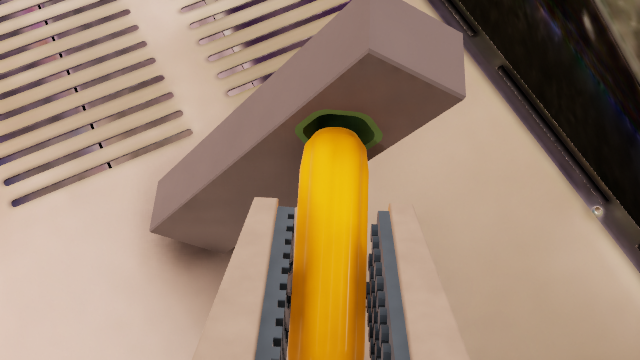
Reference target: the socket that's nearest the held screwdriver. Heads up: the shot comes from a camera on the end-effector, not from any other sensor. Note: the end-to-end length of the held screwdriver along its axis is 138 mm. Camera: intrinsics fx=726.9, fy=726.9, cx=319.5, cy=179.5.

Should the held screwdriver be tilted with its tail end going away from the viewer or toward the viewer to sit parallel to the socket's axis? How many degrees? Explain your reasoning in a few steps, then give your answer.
If it were straight, the held screwdriver would be seen about 58° from end-on
It's seen about 62° from end-on
Its tail end leans 62 - 58 = 4° away from the viewer, so its leading end points toward the viewer
So: toward, 4°

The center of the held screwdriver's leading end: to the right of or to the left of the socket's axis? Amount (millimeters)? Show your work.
Leading end at (336, 135), socket at (338, 133)
Gap along the axis ≈ 0.4 mm
Pushed straight in, it lands at (336, 133)
Its miss has a component of 2.7 px to the left
Scale that way ≈ 4.96 px/mm
Offset = 2.7 / 4.96 = 0.5 mm
So: left, 0.5 mm

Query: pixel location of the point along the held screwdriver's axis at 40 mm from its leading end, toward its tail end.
(326, 332)

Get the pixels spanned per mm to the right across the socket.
5.0

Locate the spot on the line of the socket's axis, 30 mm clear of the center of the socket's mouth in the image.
(331, 272)

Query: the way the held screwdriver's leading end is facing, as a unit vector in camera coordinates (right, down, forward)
[0.05, -0.91, 0.42]

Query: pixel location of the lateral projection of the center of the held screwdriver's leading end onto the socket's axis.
(338, 135)
